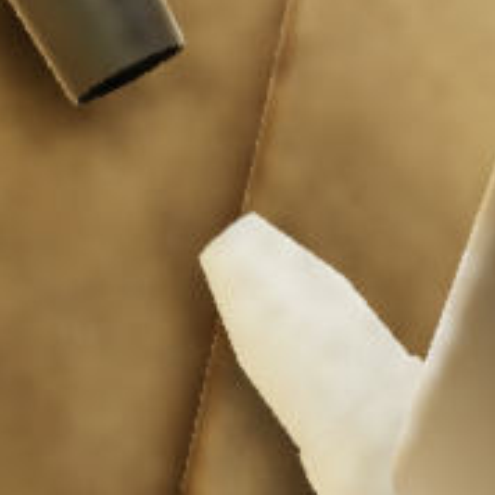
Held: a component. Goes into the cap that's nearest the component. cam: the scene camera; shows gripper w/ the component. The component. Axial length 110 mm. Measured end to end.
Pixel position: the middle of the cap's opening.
[128, 72]
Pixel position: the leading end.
[227, 236]
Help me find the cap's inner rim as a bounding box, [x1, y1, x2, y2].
[74, 42, 182, 102]
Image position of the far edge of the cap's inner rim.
[132, 78]
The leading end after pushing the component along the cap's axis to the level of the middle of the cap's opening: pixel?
[137, 71]
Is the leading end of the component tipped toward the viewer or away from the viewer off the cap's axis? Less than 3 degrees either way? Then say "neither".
Away
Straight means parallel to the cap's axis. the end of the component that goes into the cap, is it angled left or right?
left
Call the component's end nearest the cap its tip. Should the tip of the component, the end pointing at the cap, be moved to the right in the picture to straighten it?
Yes
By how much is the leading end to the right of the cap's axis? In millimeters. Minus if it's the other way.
1.0
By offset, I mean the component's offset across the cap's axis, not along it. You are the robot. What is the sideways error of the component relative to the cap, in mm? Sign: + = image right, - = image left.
+1.0 mm
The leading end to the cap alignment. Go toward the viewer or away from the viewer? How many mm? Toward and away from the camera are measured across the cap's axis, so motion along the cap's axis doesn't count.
Hard to tell from this view: somewhere between 10.0 mm toward and 2.0 mm away. I'd look again from closer, or from another side.
